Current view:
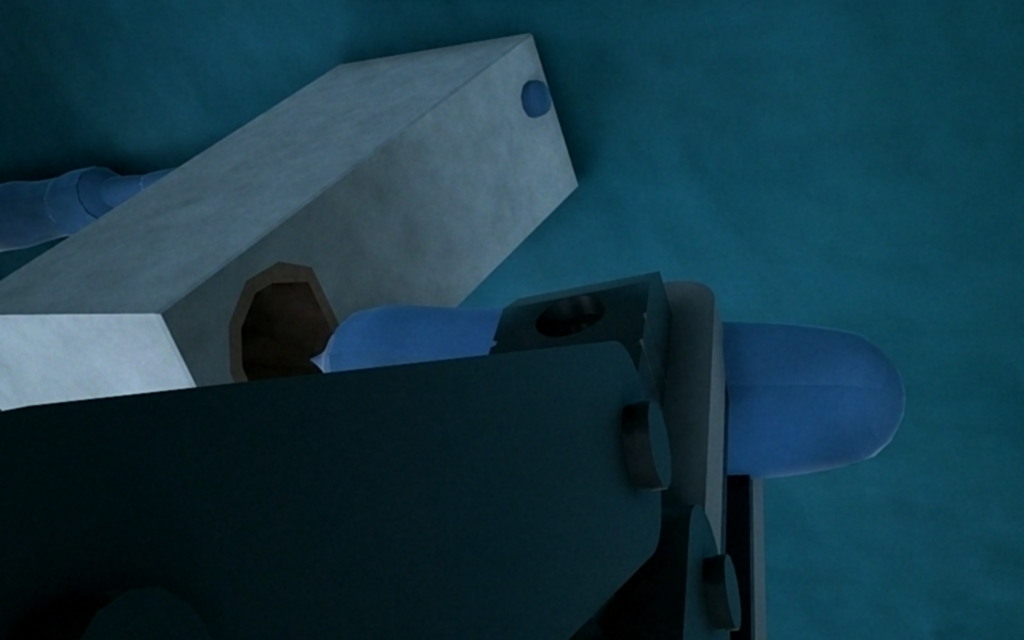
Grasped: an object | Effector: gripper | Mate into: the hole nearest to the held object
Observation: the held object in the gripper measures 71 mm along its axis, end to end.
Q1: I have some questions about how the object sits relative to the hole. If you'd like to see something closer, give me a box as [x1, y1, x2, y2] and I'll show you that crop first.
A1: [70, 170, 390, 490]
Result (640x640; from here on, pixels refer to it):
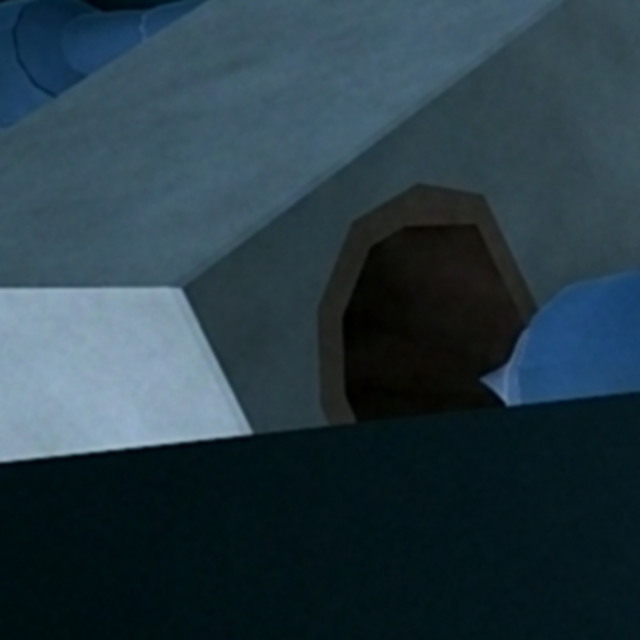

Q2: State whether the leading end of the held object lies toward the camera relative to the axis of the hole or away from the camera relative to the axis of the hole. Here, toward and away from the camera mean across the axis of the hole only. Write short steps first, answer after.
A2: Leading end at (479,378), hole at (443,352)
Gap along the axis ≈ 7.2 mm
Pushed straight in, it lands at (396,377)
Its miss has a component of 46.8 px toward the camera
Scale that way ≈ 11.43 px/mm
Offset = 46.8 / 11.43 = 4.1 mm
Final answer: toward

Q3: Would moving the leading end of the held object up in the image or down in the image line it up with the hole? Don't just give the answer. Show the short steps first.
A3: Leading end at (479,378), hole at (443,352)
Gap along the axis ≈ 7.2 mm
Pushed straight in, it lands at (396,377)
Its miss has a component of 25.8 px down in the image
Scale that way ≈ 15.72 px/mm
Offset = 25.8 / 15.72 = 1.6 mm
Final answer: up

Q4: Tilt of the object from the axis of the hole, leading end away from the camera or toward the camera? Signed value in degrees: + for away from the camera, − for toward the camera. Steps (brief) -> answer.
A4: Leading end at (479,378)
10 mm back along its center line: (610,393)
If it were straight, that would be at (603,381)
The difference has a component of 8.1 px away from the camera
At about 11.25 px/mm, that's 8.1 / 11.25 = 0.7 mm
Its tail end leans asin(0.7 / 10) = 4° that way, so its leading end points toward the camera
Final answer: -4

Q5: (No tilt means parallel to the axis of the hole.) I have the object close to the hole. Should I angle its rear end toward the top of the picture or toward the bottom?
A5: Top

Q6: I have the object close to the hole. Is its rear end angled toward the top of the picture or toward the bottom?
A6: Bottom

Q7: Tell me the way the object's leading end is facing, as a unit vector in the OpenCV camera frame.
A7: [-0.86, -0.07, 0.51]

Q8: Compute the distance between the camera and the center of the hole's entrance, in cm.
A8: 15.8 cm

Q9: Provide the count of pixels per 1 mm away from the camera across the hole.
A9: 11.2

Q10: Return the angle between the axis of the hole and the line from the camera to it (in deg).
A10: 45 degrees
